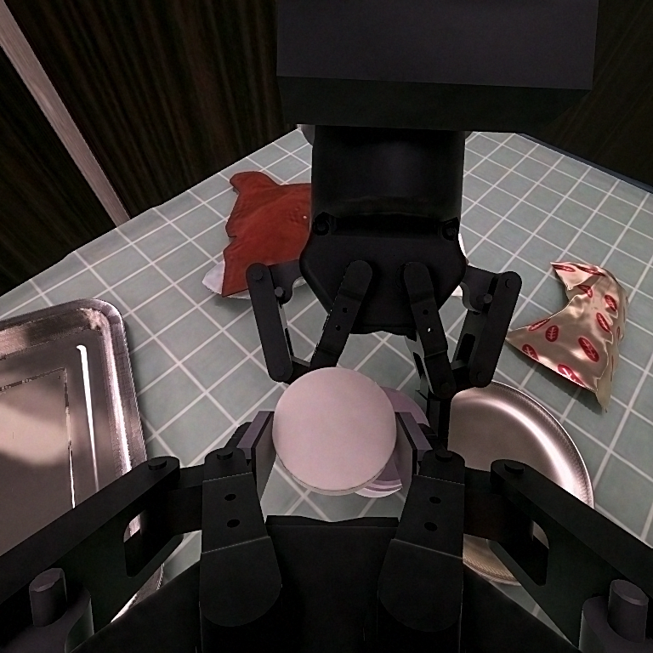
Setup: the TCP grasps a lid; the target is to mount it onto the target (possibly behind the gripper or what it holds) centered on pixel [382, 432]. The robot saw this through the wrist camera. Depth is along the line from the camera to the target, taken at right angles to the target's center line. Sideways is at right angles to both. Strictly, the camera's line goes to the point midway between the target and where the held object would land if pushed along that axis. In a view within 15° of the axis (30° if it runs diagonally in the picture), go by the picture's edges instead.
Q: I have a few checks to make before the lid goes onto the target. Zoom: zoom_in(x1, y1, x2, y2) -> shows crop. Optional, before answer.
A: zoom_in(190, 290, 540, 640)
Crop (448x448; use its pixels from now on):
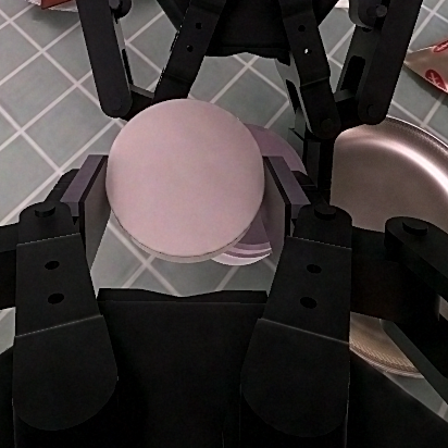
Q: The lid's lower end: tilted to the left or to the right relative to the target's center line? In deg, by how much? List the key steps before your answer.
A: Lower end at (185, 180)
10 mm back along its center line: (184, 170)
If it were straight, that would be at (186, 172)
The difference has a component of 2.6 px to the left
At about 3.04 px/mm, that's 2.6 / 3.04 = 0.9 mm
Its top leans asin(0.9 / 10) = 5° that way, so its lower end points to the right
Answer: 5° right
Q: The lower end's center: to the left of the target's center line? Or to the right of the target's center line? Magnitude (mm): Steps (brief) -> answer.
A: Lower end at (185, 180), target at (247, 181)
Gap along the axis ≈ 4.3 mm
Pushed straight on, it lands at (184, 183)
Its miss has a component of 56.5 px to the left
Scale that way ≈ 2.84 px/mm
Offset = 56.5 / 2.84 = 19.9 mm
Answer: 19.9 mm left
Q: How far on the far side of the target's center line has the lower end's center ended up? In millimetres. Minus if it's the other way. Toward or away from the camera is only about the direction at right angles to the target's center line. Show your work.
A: Lower end at (185, 180), target at (247, 181)
Gap along the axis ≈ 4.3 mm
Pushed straight on, it lands at (184, 183)
Its miss has a component of 30.2 px nearer to the camera
Scale that way ≈ 2.75 px/mm
Offset = 30.2 / 2.75 = 11.0 mm
Answer: -11.0
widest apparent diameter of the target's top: 132 px
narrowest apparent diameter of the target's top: 120 px
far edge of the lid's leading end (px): (216, 118)
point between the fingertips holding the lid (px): (185, 186)
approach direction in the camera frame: [-0.04, 0.52, 0.85]
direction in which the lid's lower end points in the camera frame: [0.03, 0.57, 0.82]
